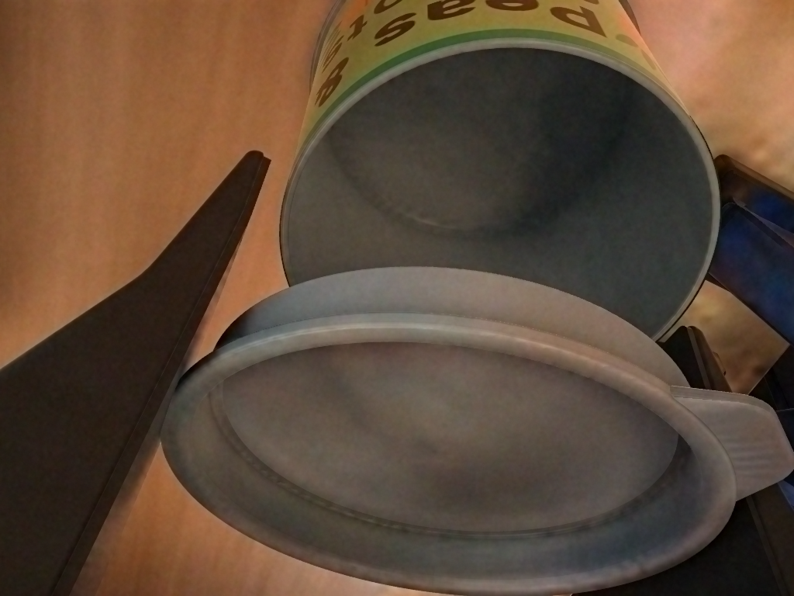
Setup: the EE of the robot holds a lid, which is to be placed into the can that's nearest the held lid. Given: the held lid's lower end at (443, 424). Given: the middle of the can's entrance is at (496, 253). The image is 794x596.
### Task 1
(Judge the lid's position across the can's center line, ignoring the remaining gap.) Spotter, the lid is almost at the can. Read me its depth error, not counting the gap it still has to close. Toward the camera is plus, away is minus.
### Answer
-6.2 mm
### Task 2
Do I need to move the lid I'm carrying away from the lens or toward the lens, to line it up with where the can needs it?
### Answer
I need to move it toward the lens.
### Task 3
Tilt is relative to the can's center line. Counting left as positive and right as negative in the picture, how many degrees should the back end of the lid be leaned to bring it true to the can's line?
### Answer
-8°
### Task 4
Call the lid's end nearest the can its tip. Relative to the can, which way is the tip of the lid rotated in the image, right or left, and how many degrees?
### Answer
Right, 8 degrees
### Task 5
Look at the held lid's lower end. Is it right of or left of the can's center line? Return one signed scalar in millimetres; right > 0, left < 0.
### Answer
-9.0
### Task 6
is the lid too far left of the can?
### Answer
yes
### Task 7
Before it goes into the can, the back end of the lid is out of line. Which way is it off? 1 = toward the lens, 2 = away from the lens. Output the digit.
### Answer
2
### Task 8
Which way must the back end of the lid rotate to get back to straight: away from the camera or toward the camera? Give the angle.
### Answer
Toward the camera, 11°
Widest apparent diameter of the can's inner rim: 427 px
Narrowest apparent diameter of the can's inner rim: 347 px
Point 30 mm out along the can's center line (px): (517, 402)
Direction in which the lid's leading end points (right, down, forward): [0.13, -0.77, 0.63]
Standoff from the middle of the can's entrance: 27.0 mm
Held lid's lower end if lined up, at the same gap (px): (514, 384)
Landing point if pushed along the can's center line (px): (439, 291)
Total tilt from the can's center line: 14 degrees
